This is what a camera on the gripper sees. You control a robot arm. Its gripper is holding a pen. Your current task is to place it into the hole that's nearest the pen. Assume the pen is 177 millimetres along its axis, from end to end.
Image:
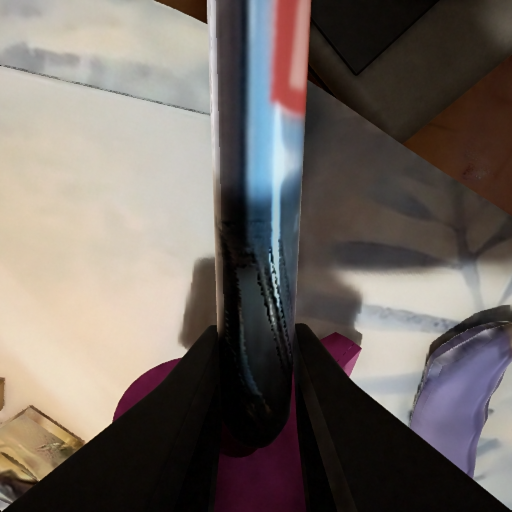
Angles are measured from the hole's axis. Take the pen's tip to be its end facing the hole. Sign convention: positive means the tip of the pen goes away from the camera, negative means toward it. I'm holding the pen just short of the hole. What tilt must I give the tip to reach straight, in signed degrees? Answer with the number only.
3.2
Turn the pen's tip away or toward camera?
away
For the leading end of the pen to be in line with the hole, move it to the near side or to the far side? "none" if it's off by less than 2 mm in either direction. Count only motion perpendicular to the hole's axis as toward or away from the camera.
far side
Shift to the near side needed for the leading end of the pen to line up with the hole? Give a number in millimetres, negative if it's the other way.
-10.9
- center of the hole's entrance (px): (232, 428)
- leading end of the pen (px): (254, 428)
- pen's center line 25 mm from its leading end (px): (253, 342)
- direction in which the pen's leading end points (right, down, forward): [0.01, 0.95, 0.32]
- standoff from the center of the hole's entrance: 13.5 mm
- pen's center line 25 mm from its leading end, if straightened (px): (280, 351)
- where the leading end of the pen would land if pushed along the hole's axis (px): (242, 464)
